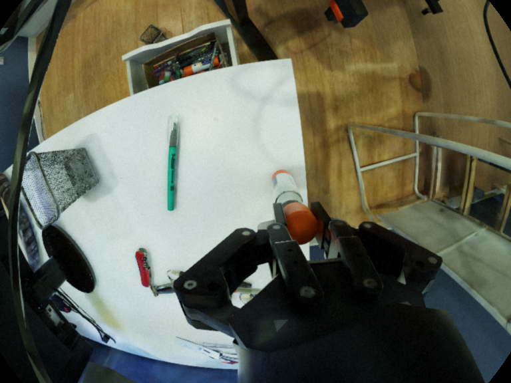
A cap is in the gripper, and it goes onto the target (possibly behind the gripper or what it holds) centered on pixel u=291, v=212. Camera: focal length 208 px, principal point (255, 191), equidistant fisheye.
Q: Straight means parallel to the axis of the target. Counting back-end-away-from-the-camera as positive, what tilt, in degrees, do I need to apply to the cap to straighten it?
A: 9 degrees
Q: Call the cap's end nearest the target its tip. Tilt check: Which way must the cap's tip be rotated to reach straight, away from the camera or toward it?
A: The tip must be rotated 9° toward the camera.
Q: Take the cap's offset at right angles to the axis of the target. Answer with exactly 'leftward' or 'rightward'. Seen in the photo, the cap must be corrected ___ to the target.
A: leftward
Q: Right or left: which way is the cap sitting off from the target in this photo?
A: right
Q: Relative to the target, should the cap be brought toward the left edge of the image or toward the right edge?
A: It should be brought toward the left edge.
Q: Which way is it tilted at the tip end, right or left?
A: left
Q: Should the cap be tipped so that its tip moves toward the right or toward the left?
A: Its tip should move toward the right.
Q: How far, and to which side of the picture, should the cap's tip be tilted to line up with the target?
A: 3° to the right
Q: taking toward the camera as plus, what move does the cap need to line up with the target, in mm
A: +2.4 mm
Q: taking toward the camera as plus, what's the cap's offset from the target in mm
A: -2.4 mm
